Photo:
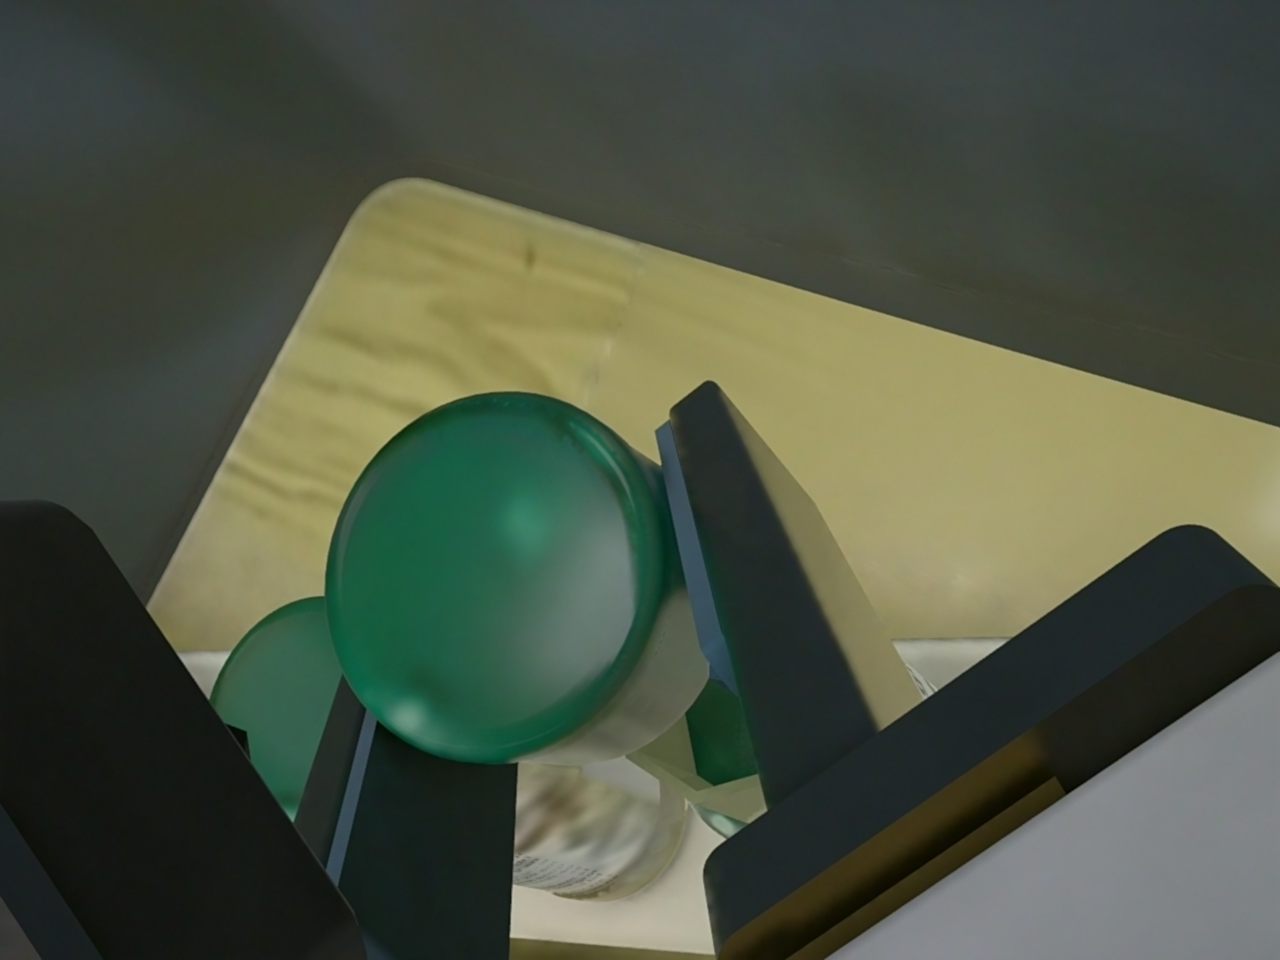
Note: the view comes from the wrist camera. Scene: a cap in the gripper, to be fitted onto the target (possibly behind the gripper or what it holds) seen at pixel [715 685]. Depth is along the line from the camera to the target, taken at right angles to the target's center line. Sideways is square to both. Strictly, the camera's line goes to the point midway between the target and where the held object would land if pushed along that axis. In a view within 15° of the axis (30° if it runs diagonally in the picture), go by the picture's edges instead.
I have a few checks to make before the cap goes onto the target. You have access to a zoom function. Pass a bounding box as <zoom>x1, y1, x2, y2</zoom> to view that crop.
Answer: <zoom>320, 320, 920, 920</zoom>
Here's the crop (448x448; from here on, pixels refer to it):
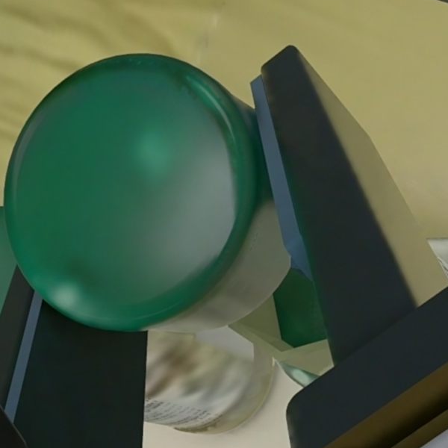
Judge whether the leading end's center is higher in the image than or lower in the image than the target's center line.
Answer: higher
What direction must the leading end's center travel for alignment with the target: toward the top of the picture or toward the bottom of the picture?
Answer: down
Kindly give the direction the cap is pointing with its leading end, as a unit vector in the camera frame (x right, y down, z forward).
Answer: [0.35, 0.21, 0.91]
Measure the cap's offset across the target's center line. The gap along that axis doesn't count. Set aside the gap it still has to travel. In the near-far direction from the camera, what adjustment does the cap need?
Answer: Move it nearer the camera.
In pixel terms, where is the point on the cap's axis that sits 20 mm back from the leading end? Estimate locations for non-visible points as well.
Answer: [130, 189]
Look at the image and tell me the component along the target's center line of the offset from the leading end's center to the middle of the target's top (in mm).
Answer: 29.2 mm
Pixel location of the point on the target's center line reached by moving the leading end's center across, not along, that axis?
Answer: [215, 229]
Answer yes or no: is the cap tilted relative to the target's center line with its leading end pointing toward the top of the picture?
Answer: yes
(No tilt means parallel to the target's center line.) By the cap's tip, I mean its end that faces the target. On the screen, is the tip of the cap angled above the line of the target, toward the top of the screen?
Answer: Yes
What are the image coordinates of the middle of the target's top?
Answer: [294, 272]
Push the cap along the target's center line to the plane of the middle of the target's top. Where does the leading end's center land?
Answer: [273, 256]
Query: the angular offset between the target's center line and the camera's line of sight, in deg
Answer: 26 degrees
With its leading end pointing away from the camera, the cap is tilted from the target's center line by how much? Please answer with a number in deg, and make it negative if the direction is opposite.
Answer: +8
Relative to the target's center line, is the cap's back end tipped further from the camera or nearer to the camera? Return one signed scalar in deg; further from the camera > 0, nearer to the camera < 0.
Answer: -8
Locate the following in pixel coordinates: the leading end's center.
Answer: [192, 210]
